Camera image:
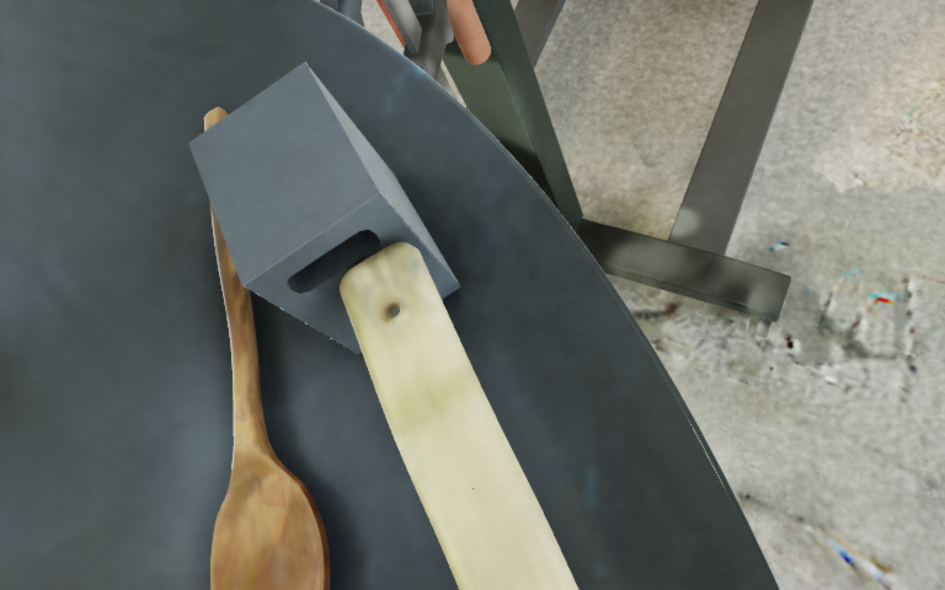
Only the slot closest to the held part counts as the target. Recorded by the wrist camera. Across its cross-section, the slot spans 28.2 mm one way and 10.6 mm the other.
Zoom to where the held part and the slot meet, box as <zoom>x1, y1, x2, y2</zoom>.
<zoom>190, 70, 700, 580</zoom>
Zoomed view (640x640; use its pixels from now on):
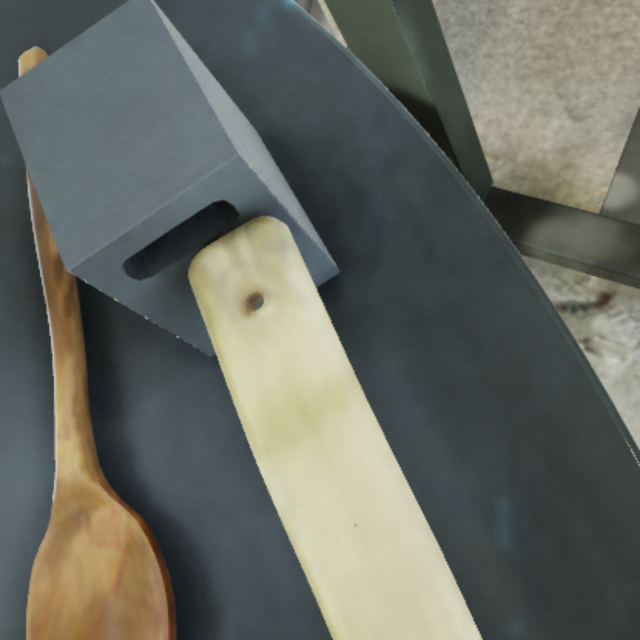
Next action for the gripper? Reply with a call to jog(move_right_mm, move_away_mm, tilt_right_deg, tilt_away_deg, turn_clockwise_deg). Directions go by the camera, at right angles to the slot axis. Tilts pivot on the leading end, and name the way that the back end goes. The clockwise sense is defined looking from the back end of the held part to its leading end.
jog(-10.5, -3.5, 3, -1, -1)
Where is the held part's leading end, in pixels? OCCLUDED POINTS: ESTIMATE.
[232, 237]
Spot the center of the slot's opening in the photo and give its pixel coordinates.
[180, 241]
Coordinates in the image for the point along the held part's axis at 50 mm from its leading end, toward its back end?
[318, 432]
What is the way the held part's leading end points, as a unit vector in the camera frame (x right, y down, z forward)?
[-0.40, -0.78, 0.47]
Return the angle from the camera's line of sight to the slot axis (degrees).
53.2°
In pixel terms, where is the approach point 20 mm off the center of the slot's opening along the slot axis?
[214, 311]
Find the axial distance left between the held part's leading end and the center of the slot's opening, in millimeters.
2 mm
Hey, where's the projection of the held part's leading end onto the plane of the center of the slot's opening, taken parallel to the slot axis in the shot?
[228, 228]
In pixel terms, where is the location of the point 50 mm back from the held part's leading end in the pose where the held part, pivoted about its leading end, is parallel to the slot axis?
[331, 425]
